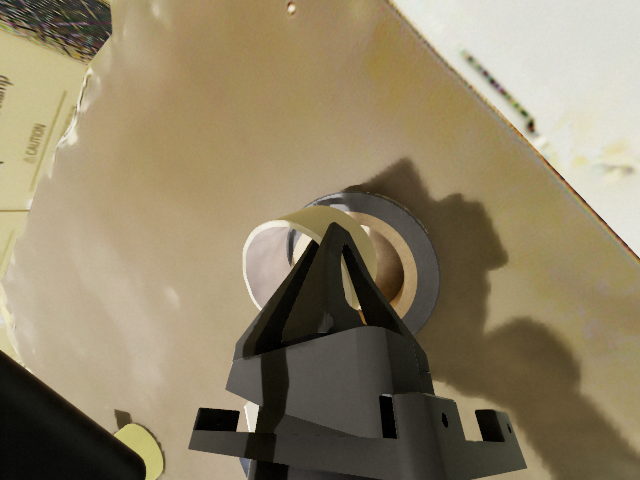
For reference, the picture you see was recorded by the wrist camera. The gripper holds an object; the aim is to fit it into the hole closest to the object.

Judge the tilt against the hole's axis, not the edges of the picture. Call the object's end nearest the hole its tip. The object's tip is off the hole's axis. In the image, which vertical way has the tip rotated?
Up
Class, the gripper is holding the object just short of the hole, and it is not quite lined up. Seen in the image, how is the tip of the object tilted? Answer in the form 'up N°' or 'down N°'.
up 9°
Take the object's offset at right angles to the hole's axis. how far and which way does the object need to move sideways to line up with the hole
15.9 mm right
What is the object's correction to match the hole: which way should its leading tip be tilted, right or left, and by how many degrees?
Left, 10 degrees
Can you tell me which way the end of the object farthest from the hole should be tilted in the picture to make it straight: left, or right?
Right
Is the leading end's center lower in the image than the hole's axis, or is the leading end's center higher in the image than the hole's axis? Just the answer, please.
Higher
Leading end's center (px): [325, 258]
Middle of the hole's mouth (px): [348, 275]
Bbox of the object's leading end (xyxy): [282, 205, 377, 305]
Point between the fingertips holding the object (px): [332, 231]
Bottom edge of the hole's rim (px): [347, 324]
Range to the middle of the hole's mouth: 20.9 cm
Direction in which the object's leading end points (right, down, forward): [0.50, -0.30, 0.81]
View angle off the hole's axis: 22 deg
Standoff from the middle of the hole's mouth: 14.2 mm
